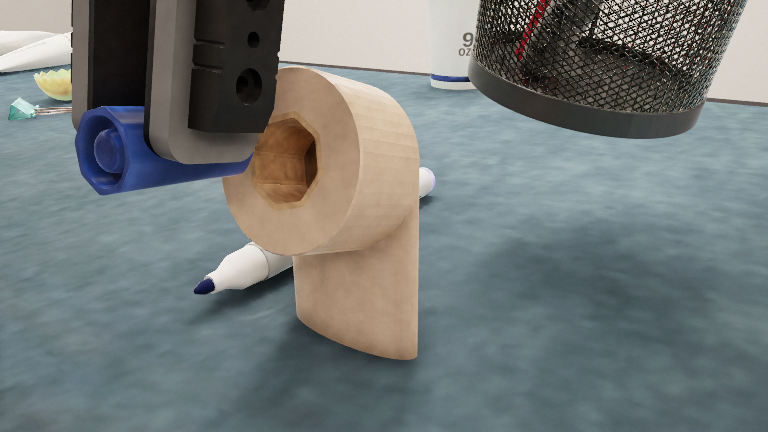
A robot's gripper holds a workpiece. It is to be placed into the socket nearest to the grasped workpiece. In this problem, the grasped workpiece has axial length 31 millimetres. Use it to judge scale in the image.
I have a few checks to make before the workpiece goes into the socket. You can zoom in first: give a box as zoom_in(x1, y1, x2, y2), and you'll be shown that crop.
zoom_in(0, 0, 360, 360)
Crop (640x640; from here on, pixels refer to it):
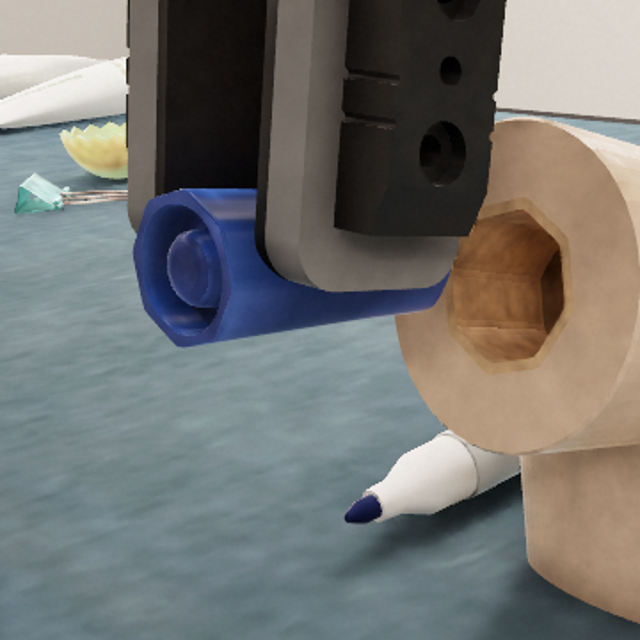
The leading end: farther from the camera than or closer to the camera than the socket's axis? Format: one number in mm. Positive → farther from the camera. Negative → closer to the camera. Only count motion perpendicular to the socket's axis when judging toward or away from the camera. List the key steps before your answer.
Leading end at (407, 253), socket at (506, 287)
Gap along the axis ≈ 15.1 mm
Pushed straight in, it lands at (492, 263)
Its miss has a component of 15.8 px farther from the camera
Scale that way ≈ 5.38 px/mm
Offset = 15.8 / 5.38 = 2.9 mm
Final answer: +2.9
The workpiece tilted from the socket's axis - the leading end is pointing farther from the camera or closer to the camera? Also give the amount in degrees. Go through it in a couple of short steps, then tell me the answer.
If it were straight, the workpiece would be seen about 49° from end-on
It's seen about 46° from end-on
Its back end leans 49 - 46 = 3° closer to the camera, so its leading end points farther from the camera
Final answer: 3° farther
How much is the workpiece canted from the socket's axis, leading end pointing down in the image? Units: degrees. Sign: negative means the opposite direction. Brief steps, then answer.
Leading end at (407, 253)
30 mm back along its center line: (189, 269)
If it were straight, that would be at (180, 226)
The difference has a component of 41.8 px down in the image
At about 9.86 px/mm, that's 41.8 / 9.86 = 4.2 mm
Its back end leans asin(4.2 / 30) = 8° that way, so its leading end points up in the image
Final answer: -8
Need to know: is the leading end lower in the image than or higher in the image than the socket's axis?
Higher
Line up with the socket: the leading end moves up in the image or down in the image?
Down
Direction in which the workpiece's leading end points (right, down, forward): [0.52, -0.16, 0.84]
